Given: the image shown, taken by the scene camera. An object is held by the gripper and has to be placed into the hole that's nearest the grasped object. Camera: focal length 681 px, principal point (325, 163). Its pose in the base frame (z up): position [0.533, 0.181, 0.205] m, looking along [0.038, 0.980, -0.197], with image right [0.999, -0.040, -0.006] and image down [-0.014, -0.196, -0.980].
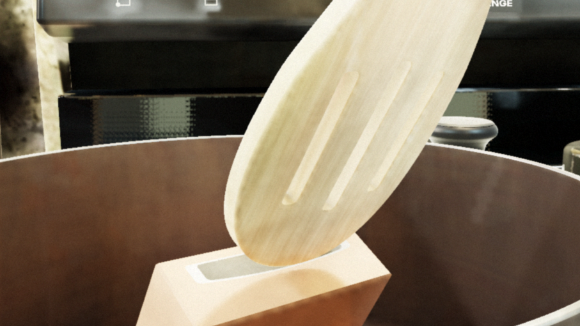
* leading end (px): (291, 259)
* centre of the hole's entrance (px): (276, 257)
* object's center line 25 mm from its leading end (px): (325, 188)
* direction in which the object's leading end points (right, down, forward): [-0.36, 0.78, 0.52]
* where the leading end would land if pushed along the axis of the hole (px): (286, 269)
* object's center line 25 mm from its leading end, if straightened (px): (324, 188)
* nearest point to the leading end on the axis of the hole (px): (281, 247)
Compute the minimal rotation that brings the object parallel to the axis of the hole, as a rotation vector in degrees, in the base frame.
[0, 0, 0]
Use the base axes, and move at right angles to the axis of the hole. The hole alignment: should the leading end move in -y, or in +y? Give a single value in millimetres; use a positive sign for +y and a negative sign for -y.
+3
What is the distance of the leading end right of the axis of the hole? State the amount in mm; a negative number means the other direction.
+4
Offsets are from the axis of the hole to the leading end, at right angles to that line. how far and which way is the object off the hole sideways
4 mm right
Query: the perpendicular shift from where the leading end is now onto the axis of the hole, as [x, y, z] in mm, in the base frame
[-2.8, 3.0, 2.4]
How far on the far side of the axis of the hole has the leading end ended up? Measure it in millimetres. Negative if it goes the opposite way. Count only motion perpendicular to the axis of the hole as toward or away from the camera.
-3
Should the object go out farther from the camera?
Yes
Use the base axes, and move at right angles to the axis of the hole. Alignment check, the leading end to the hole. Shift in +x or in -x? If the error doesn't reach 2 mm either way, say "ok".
-x
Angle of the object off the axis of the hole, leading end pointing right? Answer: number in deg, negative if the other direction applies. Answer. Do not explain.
0
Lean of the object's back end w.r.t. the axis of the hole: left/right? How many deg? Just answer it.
0°
